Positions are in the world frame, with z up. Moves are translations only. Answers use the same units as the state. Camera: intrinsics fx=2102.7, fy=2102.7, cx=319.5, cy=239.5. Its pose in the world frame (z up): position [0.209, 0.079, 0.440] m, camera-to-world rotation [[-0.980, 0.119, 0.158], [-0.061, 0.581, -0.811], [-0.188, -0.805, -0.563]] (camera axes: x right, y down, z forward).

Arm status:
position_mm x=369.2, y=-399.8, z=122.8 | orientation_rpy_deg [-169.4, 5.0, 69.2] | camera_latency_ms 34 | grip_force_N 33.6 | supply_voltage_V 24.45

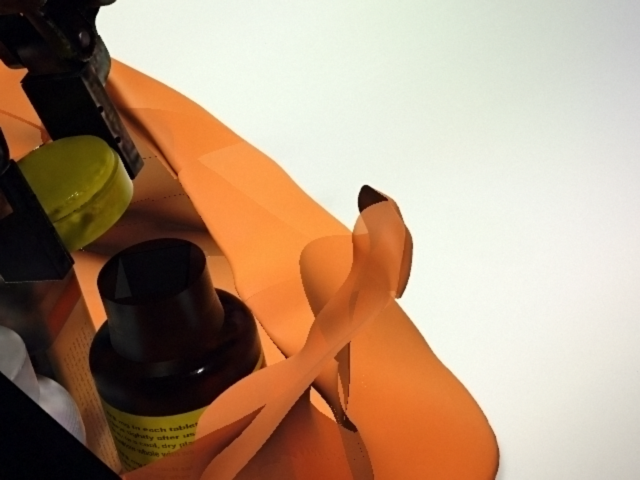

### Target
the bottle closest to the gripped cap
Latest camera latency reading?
34 ms

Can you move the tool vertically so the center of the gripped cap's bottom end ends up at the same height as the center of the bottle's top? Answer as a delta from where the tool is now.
x=0.0, y=0.0, z=-17.6

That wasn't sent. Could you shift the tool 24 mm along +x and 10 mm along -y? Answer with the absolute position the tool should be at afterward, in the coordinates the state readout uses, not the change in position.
x=393.2, y=-409.8, z=122.8
